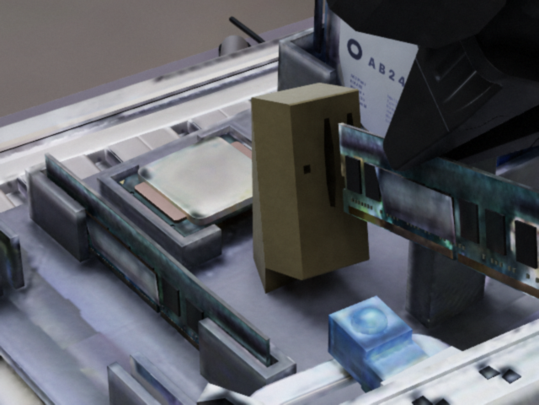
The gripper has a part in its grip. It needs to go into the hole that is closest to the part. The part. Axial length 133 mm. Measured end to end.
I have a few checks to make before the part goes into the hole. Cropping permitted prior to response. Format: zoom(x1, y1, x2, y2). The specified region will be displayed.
zoom(229, 0, 539, 310)
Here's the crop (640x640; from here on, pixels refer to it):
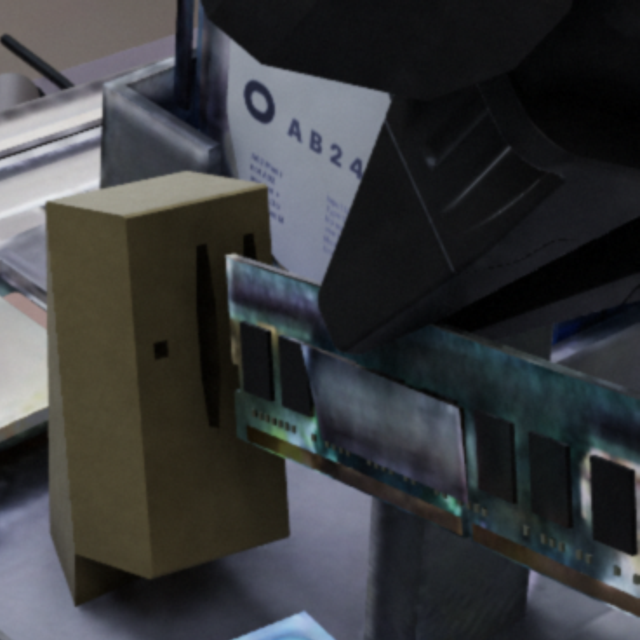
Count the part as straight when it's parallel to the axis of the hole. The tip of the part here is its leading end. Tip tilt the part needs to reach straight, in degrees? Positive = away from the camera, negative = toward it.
-10°
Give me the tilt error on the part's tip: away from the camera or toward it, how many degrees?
Away from the camera, 10°
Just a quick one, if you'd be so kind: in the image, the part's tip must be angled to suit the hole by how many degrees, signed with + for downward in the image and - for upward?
+4°
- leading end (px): (235, 346)
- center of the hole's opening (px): (208, 338)
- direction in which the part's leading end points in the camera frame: [-0.42, -0.20, 0.89]
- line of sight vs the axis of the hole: 39°
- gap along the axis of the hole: 6.9 mm
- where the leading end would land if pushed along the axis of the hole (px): (209, 340)
